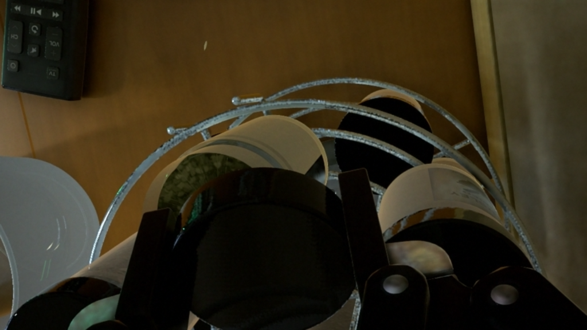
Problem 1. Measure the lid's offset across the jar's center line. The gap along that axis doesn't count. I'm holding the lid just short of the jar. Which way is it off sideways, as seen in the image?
Right.
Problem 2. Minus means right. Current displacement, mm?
-16.3 mm
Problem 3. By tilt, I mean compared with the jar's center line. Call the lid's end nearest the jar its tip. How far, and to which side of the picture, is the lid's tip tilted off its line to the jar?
10° to the left
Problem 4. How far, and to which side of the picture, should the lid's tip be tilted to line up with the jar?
10° to the right
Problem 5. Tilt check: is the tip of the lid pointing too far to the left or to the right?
left
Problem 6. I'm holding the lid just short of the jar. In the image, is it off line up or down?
down
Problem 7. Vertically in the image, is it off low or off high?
Low
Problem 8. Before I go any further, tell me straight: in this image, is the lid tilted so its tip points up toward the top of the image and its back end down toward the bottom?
Yes
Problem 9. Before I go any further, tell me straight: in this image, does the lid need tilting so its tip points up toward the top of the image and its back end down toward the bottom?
No
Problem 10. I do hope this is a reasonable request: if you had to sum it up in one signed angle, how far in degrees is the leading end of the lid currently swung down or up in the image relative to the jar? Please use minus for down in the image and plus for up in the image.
+25°
